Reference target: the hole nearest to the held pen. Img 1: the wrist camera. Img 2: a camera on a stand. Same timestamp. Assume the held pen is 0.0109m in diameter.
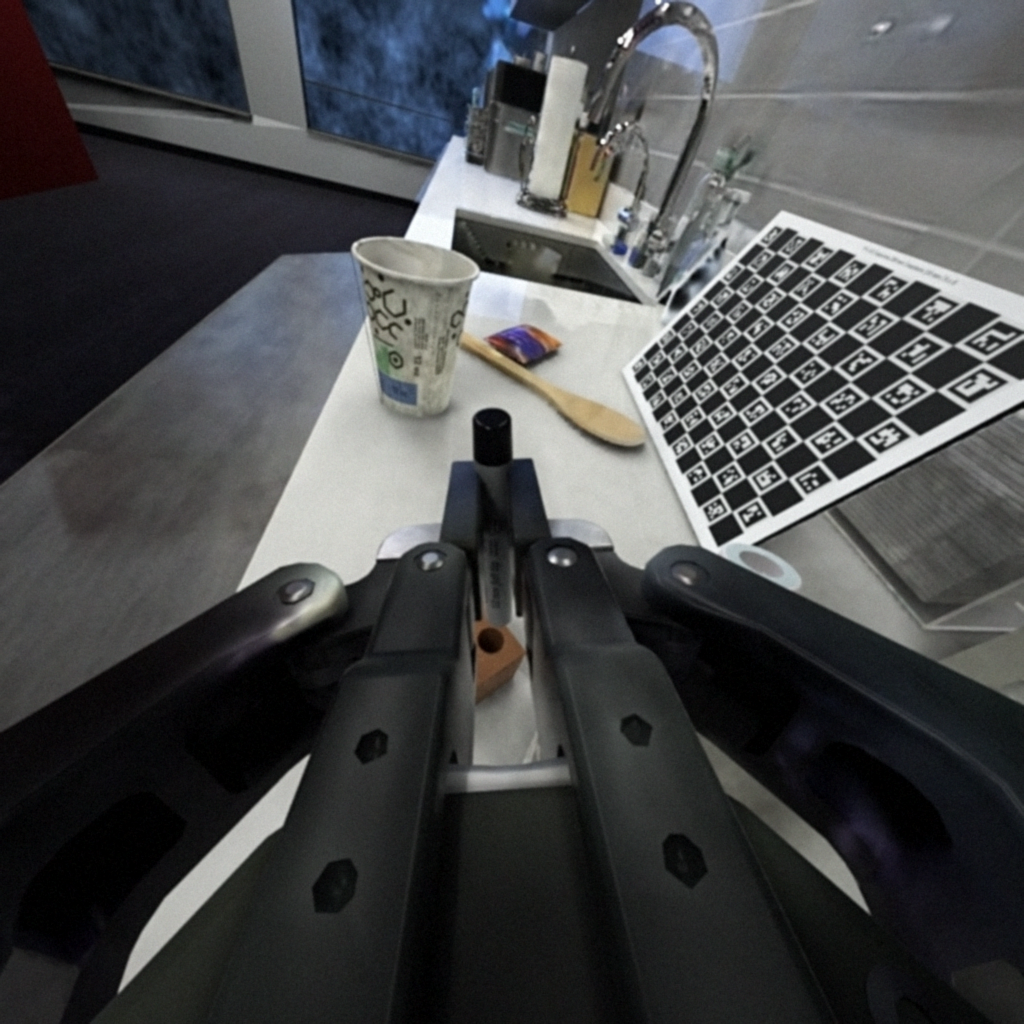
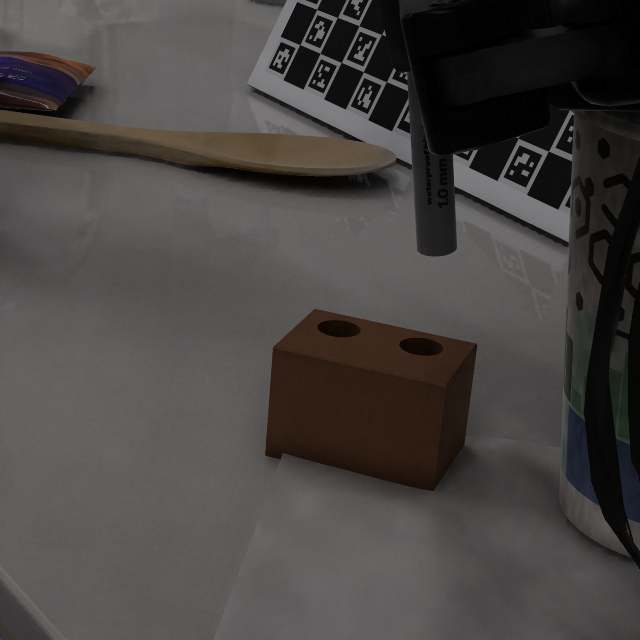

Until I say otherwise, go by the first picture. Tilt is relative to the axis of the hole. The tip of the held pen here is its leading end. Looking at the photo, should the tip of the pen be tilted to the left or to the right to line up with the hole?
To the left.
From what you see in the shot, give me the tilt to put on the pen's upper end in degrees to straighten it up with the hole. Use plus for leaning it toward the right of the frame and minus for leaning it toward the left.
10.5°
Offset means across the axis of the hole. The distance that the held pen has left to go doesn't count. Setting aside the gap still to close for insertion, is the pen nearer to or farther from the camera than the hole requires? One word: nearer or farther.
nearer
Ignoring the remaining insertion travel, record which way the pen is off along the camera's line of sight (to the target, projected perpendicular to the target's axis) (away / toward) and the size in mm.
Toward, 4.3 mm
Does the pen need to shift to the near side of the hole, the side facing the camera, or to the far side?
far
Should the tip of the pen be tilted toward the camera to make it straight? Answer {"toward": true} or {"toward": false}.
{"toward": true}
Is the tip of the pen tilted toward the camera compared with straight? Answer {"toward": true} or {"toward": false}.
{"toward": false}
